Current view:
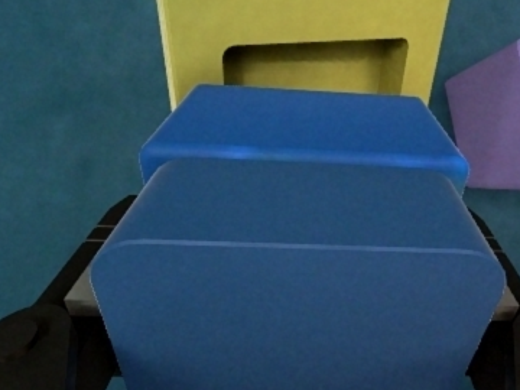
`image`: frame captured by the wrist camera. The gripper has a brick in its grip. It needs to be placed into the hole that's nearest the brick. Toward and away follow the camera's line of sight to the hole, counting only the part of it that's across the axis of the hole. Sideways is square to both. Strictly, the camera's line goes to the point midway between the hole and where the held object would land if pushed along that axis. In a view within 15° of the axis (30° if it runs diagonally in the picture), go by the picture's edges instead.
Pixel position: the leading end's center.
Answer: [305, 185]
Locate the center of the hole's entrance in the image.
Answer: [322, 135]
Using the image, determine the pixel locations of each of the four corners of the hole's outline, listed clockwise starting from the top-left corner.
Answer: [221, 45], [410, 37], [384, 190], [233, 234]
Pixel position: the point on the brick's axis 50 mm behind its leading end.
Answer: [299, 357]
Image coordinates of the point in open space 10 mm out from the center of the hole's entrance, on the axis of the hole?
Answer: [336, 148]
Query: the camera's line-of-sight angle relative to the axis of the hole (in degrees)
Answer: 39°
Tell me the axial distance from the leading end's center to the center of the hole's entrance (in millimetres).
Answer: 15 mm
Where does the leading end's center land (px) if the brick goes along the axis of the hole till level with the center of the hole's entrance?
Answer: [286, 161]
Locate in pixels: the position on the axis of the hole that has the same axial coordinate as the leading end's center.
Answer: [343, 155]
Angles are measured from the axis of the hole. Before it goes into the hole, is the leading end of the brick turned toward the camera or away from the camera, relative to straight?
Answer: away
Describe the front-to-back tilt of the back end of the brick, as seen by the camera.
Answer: Leaning toward the camera
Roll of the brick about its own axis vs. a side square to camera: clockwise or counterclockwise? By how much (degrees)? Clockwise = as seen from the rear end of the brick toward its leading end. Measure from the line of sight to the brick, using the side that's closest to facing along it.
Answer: Clockwise, 2°
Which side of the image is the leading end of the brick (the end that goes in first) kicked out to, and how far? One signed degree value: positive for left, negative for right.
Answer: -21°
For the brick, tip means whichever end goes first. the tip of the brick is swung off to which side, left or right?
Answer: right
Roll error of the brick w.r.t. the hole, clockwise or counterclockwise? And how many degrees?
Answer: 0°
